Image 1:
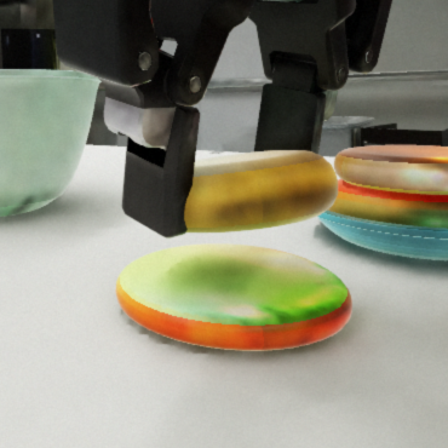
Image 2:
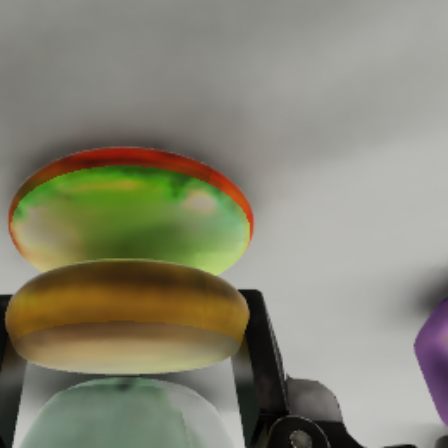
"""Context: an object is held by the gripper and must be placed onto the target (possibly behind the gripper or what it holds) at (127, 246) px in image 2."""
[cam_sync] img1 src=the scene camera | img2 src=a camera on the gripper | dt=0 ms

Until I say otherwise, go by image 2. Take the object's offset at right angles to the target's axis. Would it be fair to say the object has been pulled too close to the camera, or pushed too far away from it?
pulled

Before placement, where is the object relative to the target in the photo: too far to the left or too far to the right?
It's too far to the right.

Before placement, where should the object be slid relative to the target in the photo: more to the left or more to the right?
It should be slid more to the left.

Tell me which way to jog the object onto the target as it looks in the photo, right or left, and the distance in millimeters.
Left, 1.1 millimeters

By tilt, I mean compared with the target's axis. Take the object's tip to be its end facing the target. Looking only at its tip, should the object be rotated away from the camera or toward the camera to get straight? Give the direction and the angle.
Away from the camera, 8°

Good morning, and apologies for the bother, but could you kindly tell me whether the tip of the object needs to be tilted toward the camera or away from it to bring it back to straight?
Away
